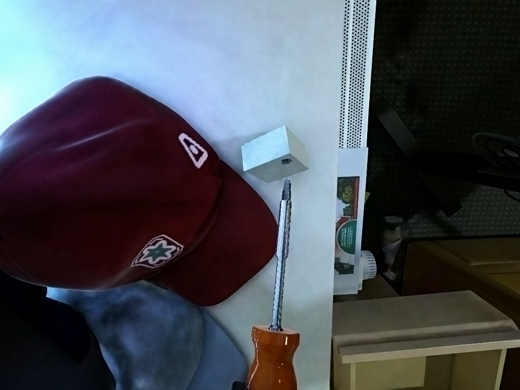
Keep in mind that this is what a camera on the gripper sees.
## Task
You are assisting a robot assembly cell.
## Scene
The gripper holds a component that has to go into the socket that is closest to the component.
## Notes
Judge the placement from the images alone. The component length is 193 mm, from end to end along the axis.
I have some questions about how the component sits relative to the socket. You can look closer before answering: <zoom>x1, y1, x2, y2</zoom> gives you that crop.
<zoom>240, 130, 340, 230</zoom>
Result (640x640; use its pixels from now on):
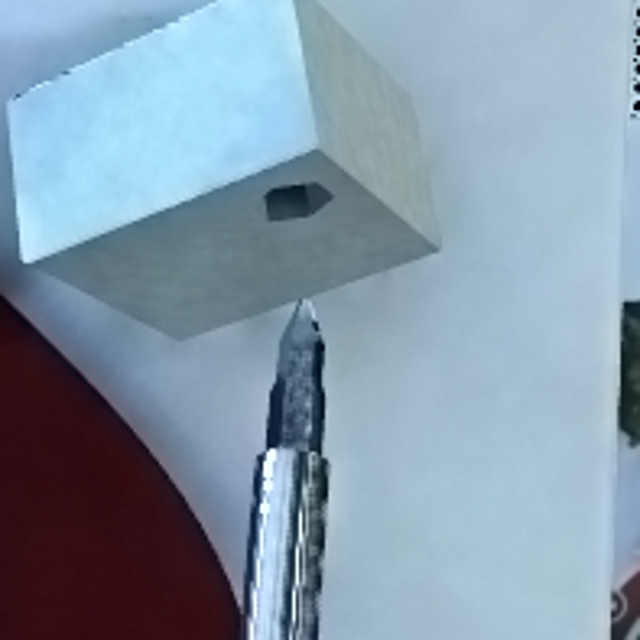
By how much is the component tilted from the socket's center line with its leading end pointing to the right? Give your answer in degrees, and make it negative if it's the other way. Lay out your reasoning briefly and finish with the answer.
Leading end at [305, 301]
30 mm back along its center line: [287, 528]
If it were straight, that would be at [343, 532]
The difference has a component of 54.0 px to the left
At about 8.54 px/mm, that's 54.0 / 8.54 = 6.3 mm
Its rear end leans asin(6.3 / 30) = 12° that way, so its leading end points to the right
Answer: 12
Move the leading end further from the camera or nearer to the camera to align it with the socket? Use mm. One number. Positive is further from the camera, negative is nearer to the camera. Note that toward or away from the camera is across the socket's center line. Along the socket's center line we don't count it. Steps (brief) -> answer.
Leading end at [305, 301], socket at [292, 202]
Gap along the axis ≈ 9.7 mm
Pushed straight in, it lands at [293, 231]
Its miss has a component of 28.7 px further from the camera
Scale that way ≈ 3.55 px/mm
Offset = 28.7 / 3.55 = 8.1 mm
Answer: -8.1
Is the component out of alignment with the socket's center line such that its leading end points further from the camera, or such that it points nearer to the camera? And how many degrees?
5° further
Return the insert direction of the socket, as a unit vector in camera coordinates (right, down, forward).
[-0.11, -0.94, 0.33]
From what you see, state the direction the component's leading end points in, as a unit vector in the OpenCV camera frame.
[0.11, -0.92, 0.38]
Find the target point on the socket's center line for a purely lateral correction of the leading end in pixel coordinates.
[304, 274]
